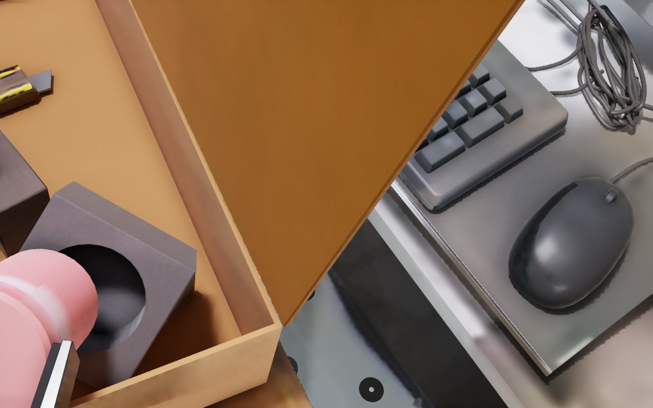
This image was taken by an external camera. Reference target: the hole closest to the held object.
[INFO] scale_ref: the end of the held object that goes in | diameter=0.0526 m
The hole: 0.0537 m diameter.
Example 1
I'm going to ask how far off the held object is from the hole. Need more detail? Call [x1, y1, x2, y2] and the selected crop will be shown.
[0, 178, 230, 408]
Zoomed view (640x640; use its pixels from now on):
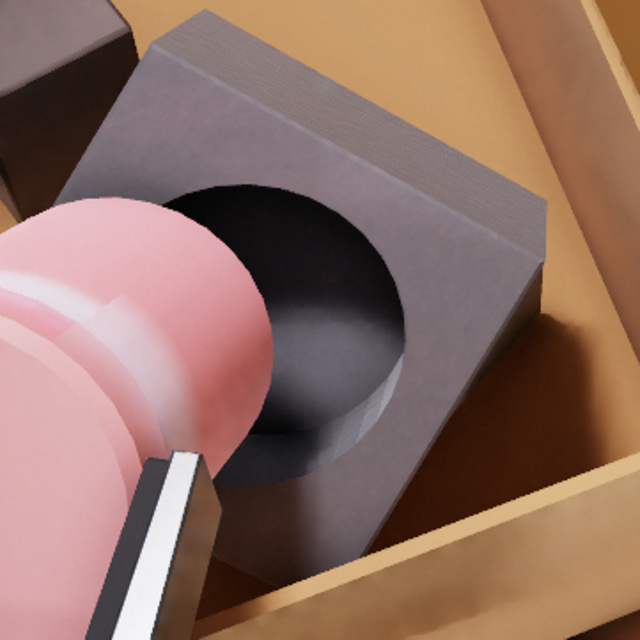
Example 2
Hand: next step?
Swing the held object's rear end 8 degrees to the right, pivoting on its leading end. Move the held object 19.9 mm to the right. Then guide it straight in.
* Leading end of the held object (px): (117, 347)
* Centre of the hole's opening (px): (244, 337)
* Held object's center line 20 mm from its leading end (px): (72, 385)
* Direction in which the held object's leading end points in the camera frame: [-0.05, -0.16, 0.99]
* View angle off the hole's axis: 18 degrees
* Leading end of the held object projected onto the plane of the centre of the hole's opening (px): (123, 340)
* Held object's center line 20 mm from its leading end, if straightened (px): (89, 382)
